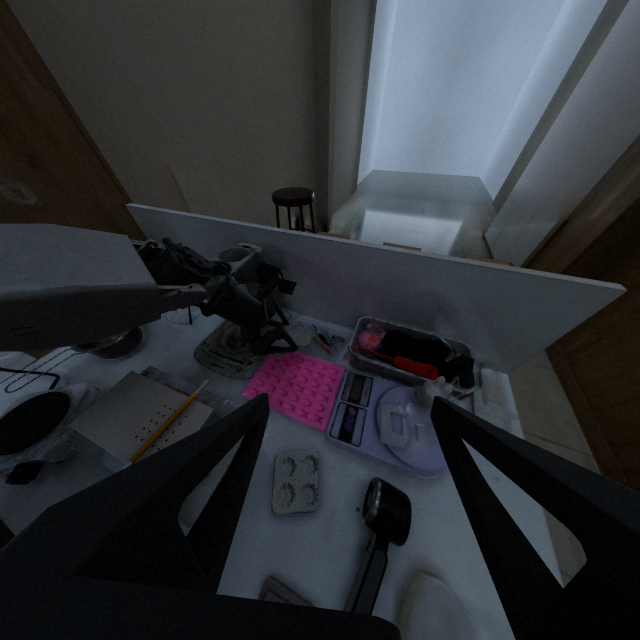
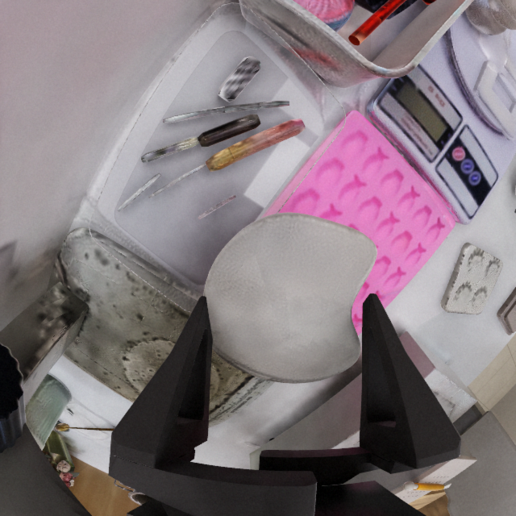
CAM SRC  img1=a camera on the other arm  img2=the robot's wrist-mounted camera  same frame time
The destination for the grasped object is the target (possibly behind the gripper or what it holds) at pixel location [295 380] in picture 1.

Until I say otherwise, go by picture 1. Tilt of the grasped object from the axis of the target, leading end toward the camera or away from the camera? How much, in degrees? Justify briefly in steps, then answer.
If it were straight, the grasped object would be seen about 38° from end-on
It's seen about 46° from end-on
Its rear end leans 46 - 38 = 8° away from the camera, so its leading end points toward the camera
Answer: toward, 8°
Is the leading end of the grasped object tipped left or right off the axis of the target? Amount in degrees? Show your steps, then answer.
Leading end at (289, 340)
10 mm back along its center line: (288, 336)
If it were straight, that would be at (288, 337)
The difference has a component of 0.1 px left
At about 0.48 px/mm, that's 0.1 / 0.48 = 0.2 mm
Its rear end leans asin(0.2 / 10) = 1° that way, so its leading end points right
Answer: right, 1°
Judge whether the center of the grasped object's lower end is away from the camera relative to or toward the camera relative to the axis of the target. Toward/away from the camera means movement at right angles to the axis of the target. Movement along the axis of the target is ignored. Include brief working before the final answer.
Picture 1: leading end at (289, 340), target at (295, 380)
Picture 2: leading end at (293, 307), target at (343, 258)
Let g be the gap along the axis, d the offset away from picture 1's camera, and s the offset to the right in picture 1
s ≈ 6.8 mm
In picture 1 it looks 84.5 mm out along the axis: 0.44 g + 0.9 d - 0.01 s = 84.5
In picture 2 it looks 1.6 mm out along the axis: 0.5 g - 0.62 d - 0.61 s = 1.6
Solving: g = 79.7 mm, d = 55.0 mm
Answer: away
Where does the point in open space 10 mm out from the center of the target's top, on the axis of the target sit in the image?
(294, 378)
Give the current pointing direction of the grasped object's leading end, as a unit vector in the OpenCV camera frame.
[0.07, 0.77, 0.63]
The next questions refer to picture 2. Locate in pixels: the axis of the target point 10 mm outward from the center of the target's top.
(347, 263)
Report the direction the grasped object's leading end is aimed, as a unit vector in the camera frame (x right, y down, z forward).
[0.10, -0.39, 0.92]
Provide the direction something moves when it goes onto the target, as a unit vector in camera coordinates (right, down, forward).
[-0.05, -0.37, 0.93]
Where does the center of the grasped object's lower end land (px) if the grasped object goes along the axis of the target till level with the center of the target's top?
(276, 251)
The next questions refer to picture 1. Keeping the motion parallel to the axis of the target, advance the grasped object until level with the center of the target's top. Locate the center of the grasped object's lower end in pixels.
(293, 359)
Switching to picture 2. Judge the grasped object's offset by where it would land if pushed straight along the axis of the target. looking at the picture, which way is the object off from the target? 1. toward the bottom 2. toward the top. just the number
2
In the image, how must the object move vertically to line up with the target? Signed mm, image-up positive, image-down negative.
-6.6 mm
